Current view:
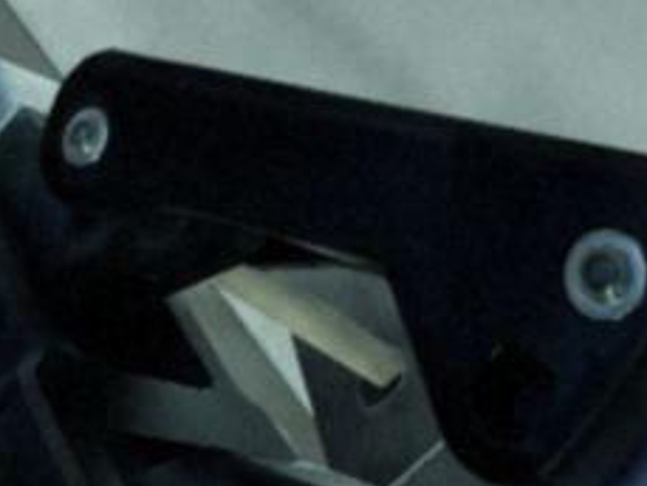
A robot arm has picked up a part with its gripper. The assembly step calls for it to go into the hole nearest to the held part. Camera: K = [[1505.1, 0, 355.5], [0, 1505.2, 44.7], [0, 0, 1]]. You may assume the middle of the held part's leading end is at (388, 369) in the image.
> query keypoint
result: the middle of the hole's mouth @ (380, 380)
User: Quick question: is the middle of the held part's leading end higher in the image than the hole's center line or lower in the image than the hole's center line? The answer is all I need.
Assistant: higher
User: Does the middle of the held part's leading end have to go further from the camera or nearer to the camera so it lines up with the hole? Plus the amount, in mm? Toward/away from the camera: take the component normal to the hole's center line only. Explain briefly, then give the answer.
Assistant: Leading end at (388, 369), hole at (380, 380)
Gap along the axis ≈ 3.7 mm
Pushed straight in, it lands at (405, 378)
Its miss has a component of 21.3 px nearer to the camera
Scale that way ≈ 4.26 px/mm
Offset = 21.3 / 4.26 = 5.0 mm
Final answer: 5.0 mm further
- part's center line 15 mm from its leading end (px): (318, 322)
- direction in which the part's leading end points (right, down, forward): [0.66, 0.54, 0.52]
